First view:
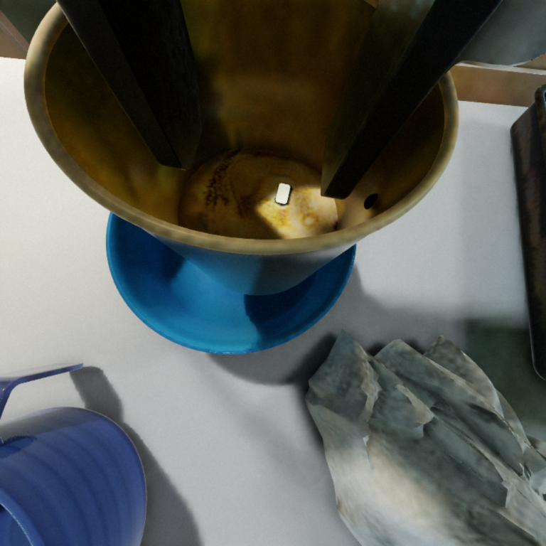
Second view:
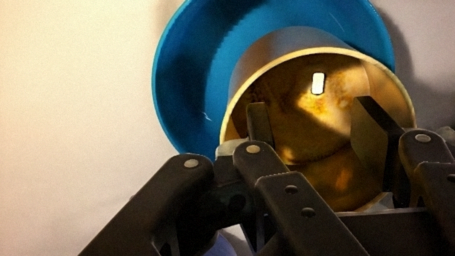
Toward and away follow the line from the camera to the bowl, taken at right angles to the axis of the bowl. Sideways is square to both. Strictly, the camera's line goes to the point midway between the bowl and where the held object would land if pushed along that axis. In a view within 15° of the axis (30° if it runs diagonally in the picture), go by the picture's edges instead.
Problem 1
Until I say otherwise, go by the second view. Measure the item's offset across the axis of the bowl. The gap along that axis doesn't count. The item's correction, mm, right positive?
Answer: -9.8 mm

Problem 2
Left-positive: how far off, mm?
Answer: -9.8 mm

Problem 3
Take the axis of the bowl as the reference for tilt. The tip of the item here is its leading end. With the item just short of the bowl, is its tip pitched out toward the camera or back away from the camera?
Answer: Back away from the camera

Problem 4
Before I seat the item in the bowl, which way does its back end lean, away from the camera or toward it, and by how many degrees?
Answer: Toward the camera, by 2 degrees.

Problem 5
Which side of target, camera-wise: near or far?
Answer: Far.
